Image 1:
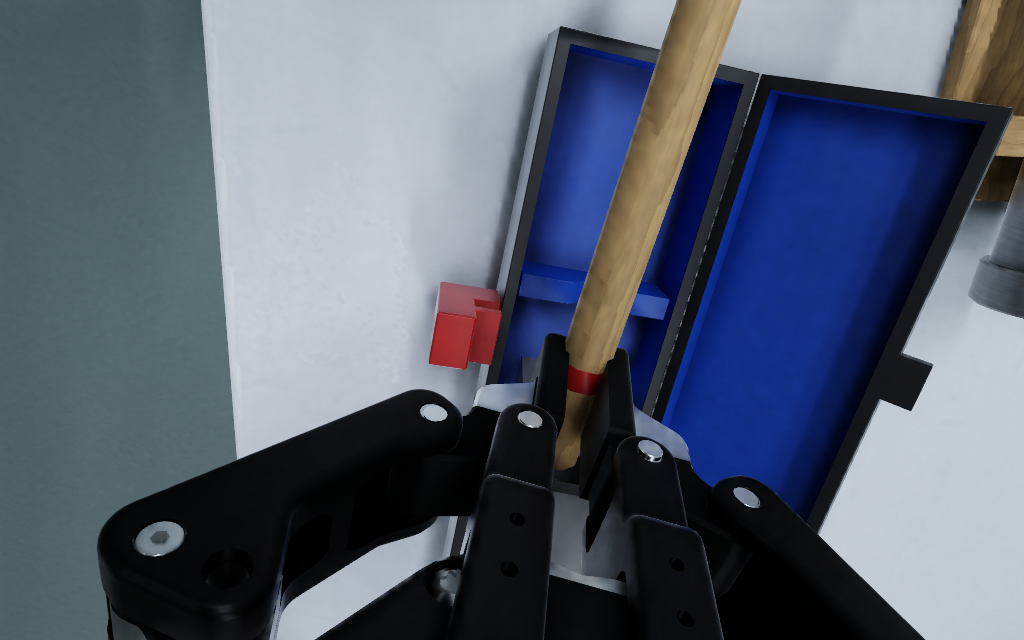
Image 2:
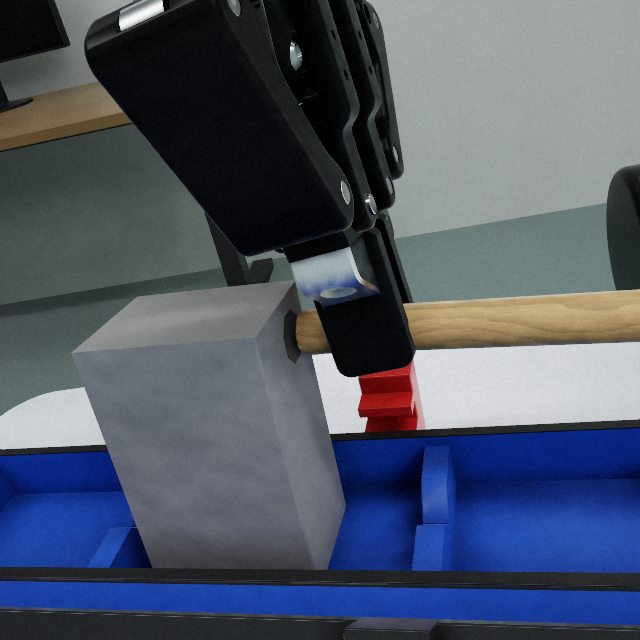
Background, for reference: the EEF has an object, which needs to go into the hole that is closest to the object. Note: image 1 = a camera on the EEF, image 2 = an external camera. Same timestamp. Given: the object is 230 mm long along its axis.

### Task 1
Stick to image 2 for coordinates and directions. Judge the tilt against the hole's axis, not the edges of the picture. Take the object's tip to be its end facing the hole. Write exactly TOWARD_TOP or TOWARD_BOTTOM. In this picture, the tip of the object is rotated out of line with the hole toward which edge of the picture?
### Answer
TOWARD_TOP
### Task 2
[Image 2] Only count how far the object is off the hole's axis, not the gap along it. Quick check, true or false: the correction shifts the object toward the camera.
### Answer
True
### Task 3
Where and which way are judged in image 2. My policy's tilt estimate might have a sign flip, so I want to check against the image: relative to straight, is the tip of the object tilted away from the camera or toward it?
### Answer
The tip is tilted away from the camera.
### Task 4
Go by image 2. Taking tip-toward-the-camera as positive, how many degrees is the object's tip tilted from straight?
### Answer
-3 degrees
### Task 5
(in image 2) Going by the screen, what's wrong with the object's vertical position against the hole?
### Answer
It's high
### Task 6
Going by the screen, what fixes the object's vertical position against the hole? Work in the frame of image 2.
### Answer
Bring it lower
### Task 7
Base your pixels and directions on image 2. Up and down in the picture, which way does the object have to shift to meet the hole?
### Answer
Down
